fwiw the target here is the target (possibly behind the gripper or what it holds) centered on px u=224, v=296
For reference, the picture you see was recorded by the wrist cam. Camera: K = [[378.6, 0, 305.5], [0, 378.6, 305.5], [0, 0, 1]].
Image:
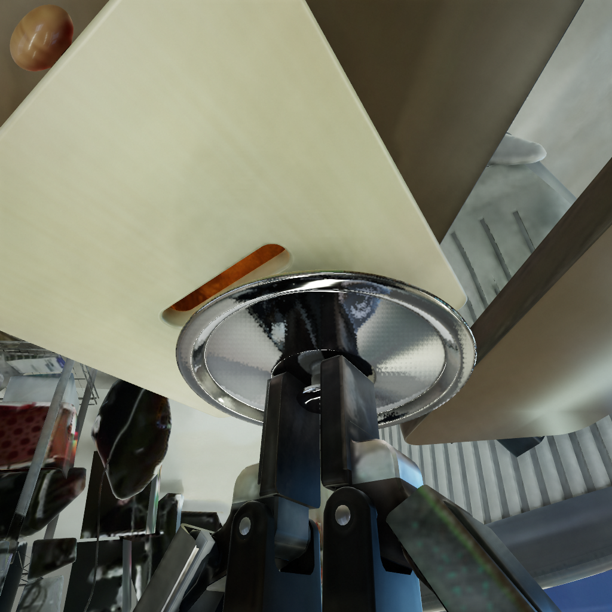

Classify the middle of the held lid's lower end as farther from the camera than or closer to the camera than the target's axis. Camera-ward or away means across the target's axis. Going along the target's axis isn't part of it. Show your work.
Leading end at [313, 367], target at [224, 296]
Gap along the axis ≈ 29.0 mm
Pushed straight on, it lands at [302, 305]
Its miss has a component of 15.7 px farther from the camera
Scale that way ≈ 1.74 px/mm
Offset = 15.7 / 1.74 = 9.0 mm
So: Farther

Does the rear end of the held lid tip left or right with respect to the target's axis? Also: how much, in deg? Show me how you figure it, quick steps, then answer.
Leading end at [313, 367]
10 mm back along its center line: [313, 393]
If it were straight, that would be at [317, 393]
The difference has a component of 4.7 px left
At about 3.01 px/mm, that's 4.7 / 3.01 = 1.6 mm
Its rear end leans asin(1.6 / 10) = 9° that way, so its leading end points right
So: Left, 9°

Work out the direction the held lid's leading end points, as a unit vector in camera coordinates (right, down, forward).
[0.02, -0.76, 0.65]
